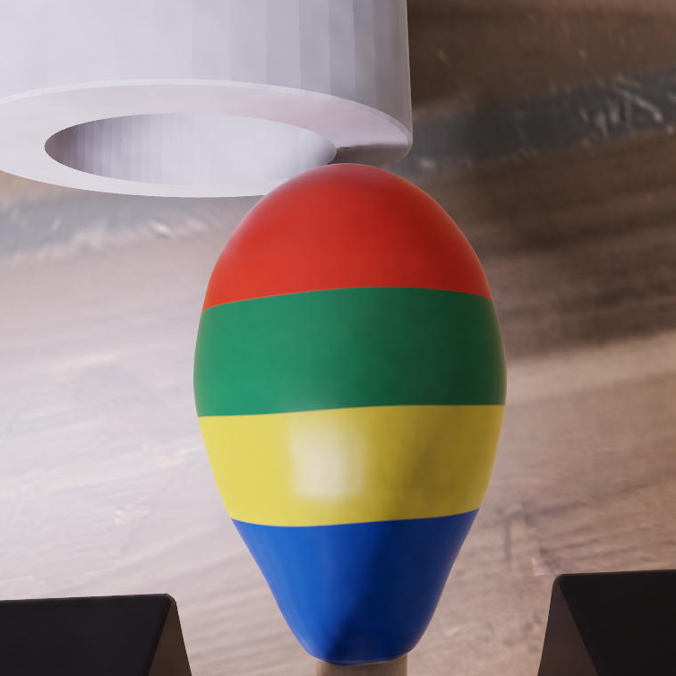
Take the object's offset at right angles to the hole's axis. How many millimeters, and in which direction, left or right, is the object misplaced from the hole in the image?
29.0 mm, right

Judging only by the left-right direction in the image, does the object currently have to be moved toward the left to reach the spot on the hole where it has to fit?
Yes

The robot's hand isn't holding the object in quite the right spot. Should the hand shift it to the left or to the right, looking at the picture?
It should shift it to the left.

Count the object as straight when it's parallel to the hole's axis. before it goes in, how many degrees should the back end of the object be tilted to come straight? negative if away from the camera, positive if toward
-6°

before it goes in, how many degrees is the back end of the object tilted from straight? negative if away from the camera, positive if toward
+6°

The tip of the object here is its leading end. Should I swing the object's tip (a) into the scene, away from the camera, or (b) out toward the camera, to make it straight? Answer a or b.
b
